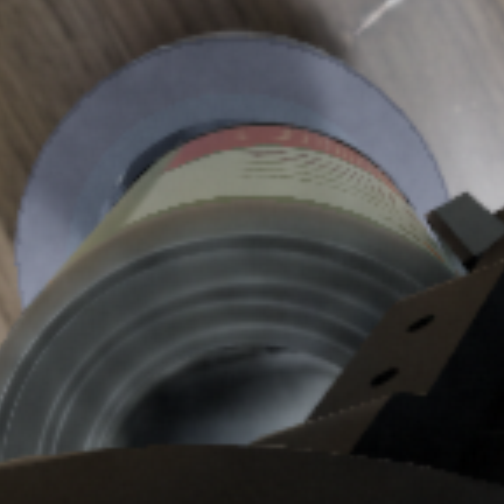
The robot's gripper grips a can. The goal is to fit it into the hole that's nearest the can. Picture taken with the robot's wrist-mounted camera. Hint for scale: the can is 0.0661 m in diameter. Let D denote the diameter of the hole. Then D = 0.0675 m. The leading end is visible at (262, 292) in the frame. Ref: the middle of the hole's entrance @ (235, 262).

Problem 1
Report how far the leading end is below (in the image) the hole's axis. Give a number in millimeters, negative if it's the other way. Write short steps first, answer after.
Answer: Leading end at (262, 292), hole at (235, 262)
Gap along the axis ≈ 48.8 mm
Pushed straight in, it lands at (261, 241)
Its miss has a component of 21.4 px toward the top of the picture
Scale that way ≈ 4.14 px/mm
Offset = 21.4 / 4.14 = 5.2 mm
Answer: -5.2
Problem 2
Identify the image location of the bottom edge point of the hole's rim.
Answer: (235, 397)
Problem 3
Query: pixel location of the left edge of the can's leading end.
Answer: (93, 290)
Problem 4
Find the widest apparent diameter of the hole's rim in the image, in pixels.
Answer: 285
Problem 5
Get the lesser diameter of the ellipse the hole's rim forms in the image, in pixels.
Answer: 277
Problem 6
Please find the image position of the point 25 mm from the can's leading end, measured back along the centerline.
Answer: (261, 324)
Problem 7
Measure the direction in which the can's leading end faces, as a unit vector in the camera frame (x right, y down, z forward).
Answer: [0.04, -0.21, 0.98]
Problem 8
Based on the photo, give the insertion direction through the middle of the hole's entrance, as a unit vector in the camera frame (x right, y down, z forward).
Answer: [0.02, -0.23, 0.97]
